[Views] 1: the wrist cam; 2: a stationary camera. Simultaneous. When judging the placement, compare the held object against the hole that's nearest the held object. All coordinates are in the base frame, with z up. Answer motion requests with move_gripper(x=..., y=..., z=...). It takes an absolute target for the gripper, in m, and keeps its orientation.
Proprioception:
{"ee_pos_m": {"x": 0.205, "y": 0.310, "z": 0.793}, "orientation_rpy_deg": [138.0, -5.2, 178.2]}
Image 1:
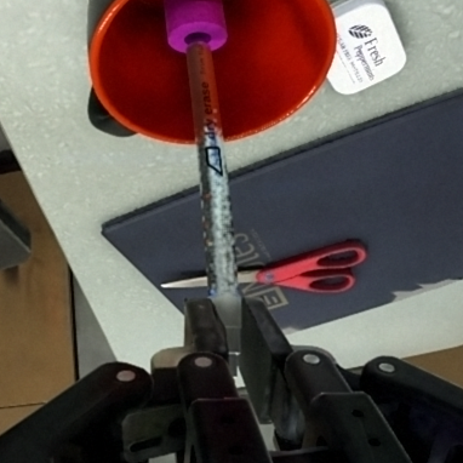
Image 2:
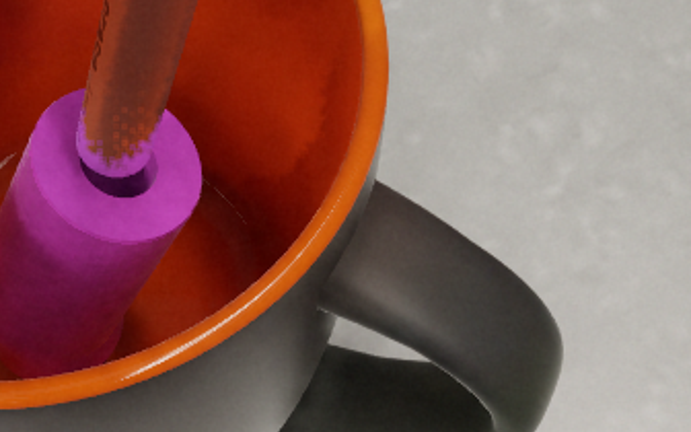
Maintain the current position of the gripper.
move_gripper(x=0.205, y=0.310, z=0.793)
